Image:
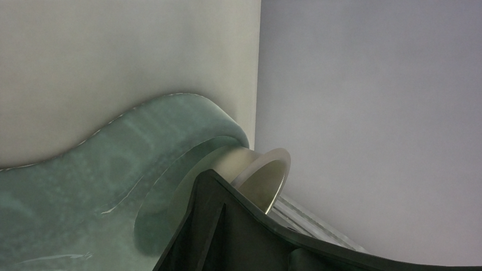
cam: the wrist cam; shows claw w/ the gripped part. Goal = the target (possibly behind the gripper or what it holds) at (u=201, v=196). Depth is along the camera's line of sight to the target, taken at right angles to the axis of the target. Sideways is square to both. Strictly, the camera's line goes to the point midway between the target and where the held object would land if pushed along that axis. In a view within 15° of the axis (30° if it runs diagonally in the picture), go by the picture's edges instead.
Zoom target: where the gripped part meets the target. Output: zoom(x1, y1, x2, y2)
zoom(50, 31, 290, 271)
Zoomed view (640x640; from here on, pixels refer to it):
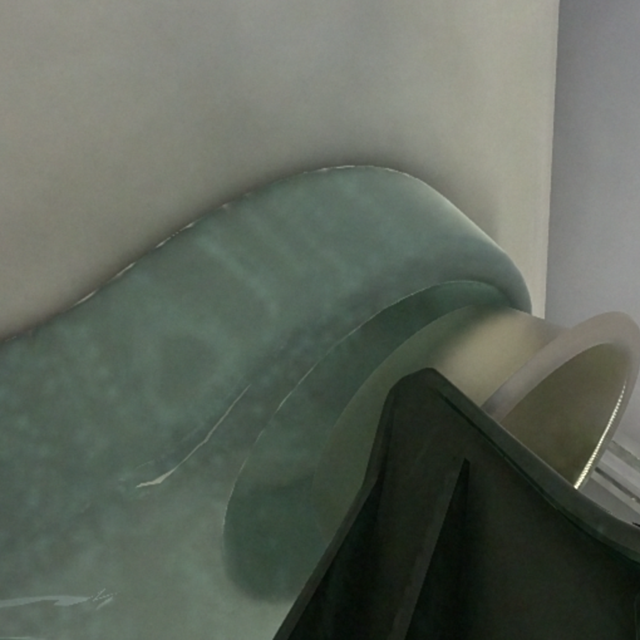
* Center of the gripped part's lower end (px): (429, 418)
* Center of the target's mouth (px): (404, 441)
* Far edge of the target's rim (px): (457, 483)
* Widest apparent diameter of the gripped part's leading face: 286 px
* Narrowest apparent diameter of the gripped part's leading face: 127 px
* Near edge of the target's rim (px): (311, 368)
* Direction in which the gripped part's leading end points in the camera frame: [-0.74, -0.47, 0.49]
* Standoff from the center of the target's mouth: 2 mm
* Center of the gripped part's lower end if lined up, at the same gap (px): (408, 445)
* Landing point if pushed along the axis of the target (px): (425, 414)
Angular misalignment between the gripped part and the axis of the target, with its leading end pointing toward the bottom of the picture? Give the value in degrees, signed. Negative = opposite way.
-1
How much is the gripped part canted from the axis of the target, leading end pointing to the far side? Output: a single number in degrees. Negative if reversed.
-1
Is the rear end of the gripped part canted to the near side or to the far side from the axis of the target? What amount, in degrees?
Far side, 1°
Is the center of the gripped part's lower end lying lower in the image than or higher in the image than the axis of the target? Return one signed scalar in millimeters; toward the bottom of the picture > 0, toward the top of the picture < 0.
-11
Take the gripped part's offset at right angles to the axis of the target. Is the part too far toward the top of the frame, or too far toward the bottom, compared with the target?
Too far toward the top
